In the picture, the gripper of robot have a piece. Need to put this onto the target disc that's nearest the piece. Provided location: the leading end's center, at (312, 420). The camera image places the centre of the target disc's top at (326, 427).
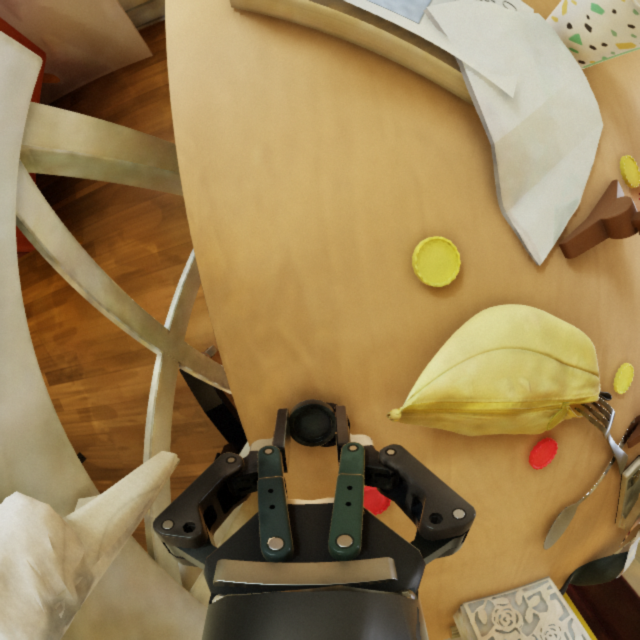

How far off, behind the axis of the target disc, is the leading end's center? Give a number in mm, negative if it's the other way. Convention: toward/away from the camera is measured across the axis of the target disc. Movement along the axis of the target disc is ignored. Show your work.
Leading end at (312, 420), target disc at (326, 427)
Gap along the axis ≈ 3.1 mm
Pushed straight on, it lands at (312, 418)
Its miss has a component of 10.4 px toward the viewer
Scale that way ≈ 1.31 px/mm
Offset = 10.4 / 1.31 = 7.9 mm
Final answer: -7.9

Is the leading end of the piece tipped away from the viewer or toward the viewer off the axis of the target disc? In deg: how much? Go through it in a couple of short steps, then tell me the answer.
If it were straight, the piece would be seen about 29° from end-on
It's seen about 29° from end-on
Its back end leans 29 - 29 = 0°
Final answer: 0 degrees

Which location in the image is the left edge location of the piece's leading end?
(288, 422)

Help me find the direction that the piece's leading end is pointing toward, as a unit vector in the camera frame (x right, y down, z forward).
[-0.05, -0.19, 0.98]

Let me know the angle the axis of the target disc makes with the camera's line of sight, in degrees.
30 degrees
